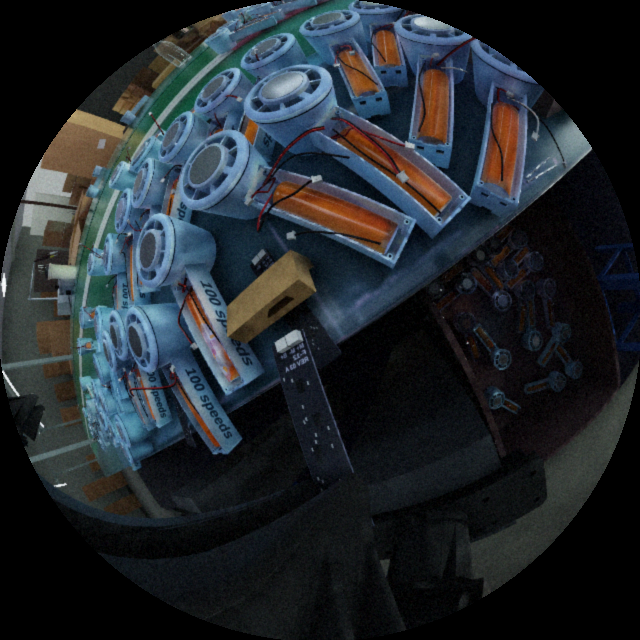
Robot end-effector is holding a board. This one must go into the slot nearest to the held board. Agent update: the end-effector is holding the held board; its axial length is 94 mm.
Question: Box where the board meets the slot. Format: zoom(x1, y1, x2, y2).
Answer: zoom(120, 270, 440, 590)
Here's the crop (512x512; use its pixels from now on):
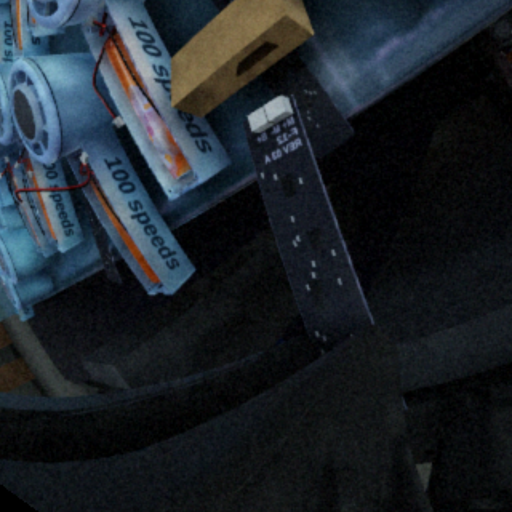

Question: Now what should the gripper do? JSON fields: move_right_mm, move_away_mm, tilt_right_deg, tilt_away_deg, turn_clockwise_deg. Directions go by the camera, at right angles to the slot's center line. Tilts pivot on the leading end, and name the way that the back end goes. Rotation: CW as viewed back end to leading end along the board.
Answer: {"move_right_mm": 0.1, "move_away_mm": 6.0, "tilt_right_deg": -4, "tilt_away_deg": -8, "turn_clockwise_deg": 0}
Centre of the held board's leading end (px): [262, 107]
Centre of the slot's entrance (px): [252, 59]
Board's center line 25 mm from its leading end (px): [286, 189]
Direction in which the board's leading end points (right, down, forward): [-0.32, -0.84, 0.43]
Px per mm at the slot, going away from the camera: 1.9
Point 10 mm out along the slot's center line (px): [257, 82]
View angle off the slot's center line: 49°
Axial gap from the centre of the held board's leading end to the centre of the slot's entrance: 23.9 mm
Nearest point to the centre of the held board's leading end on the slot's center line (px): [264, 117]
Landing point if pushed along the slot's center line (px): [250, 47]
